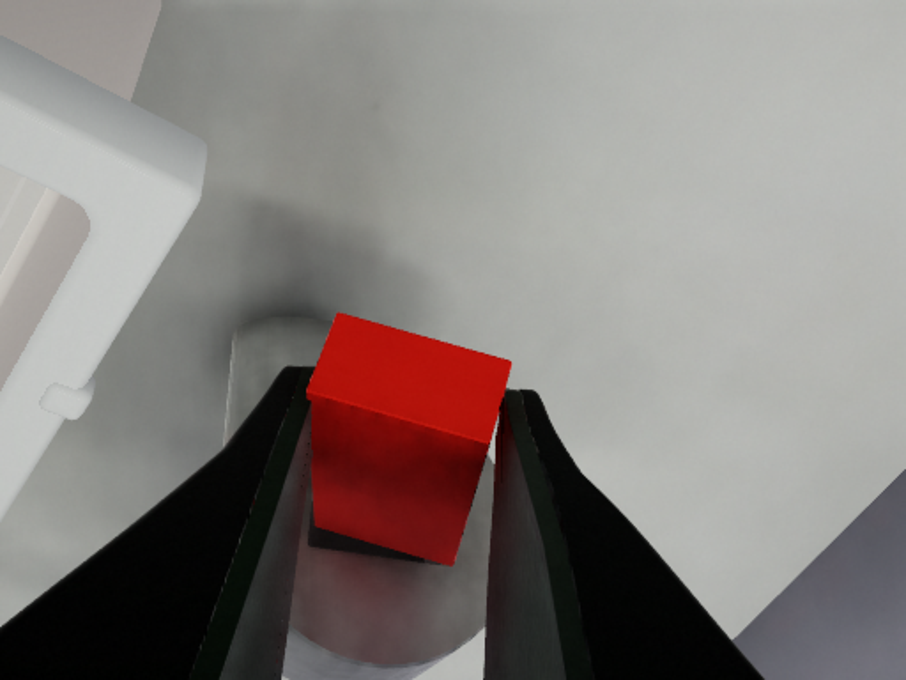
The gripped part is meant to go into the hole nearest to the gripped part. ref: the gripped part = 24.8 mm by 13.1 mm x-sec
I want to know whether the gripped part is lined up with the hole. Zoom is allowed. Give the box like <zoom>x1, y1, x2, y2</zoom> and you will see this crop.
<zoom>290, 230, 740, 680</zoom>
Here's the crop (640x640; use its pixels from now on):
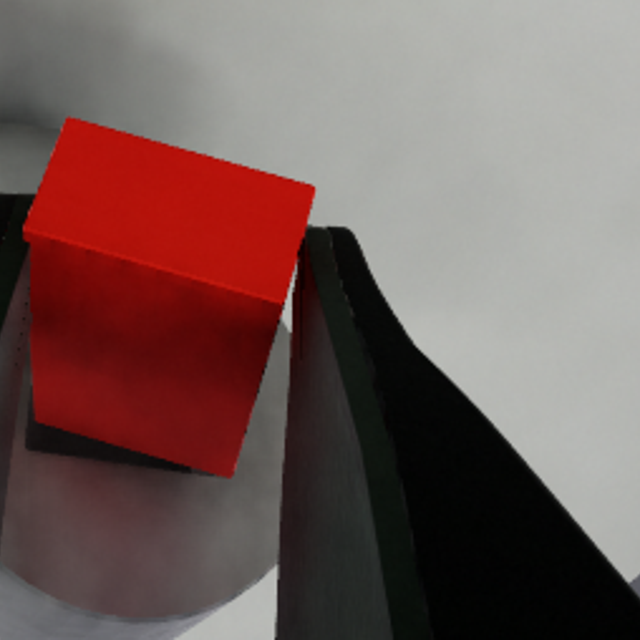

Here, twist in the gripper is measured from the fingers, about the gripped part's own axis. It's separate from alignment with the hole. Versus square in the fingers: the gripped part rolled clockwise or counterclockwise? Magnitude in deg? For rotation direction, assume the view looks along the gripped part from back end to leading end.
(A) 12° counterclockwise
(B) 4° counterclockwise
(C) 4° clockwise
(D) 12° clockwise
D

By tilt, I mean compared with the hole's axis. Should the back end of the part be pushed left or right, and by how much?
Right, 15°

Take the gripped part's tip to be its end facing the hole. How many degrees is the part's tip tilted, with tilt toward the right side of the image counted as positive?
15°

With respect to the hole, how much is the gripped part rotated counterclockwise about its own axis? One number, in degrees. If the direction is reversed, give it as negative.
-14

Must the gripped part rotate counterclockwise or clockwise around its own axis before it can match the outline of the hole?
Counterclockwise

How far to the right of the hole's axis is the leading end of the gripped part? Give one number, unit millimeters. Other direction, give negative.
0.6

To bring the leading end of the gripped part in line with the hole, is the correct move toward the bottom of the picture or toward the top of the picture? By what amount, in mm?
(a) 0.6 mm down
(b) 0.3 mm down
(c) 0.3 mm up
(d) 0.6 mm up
d
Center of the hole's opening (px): [132, 408]
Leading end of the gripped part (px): [148, 401]
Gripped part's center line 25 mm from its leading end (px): [158, 318]
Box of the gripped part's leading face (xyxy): [33, 326, 259, 480]
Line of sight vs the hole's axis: 26°
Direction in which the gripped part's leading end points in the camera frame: [-0.09, 0.50, 0.86]
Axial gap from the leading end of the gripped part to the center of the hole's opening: 4.5 mm
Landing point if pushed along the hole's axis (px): [136, 414]
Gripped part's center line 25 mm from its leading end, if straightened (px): [218, 322]
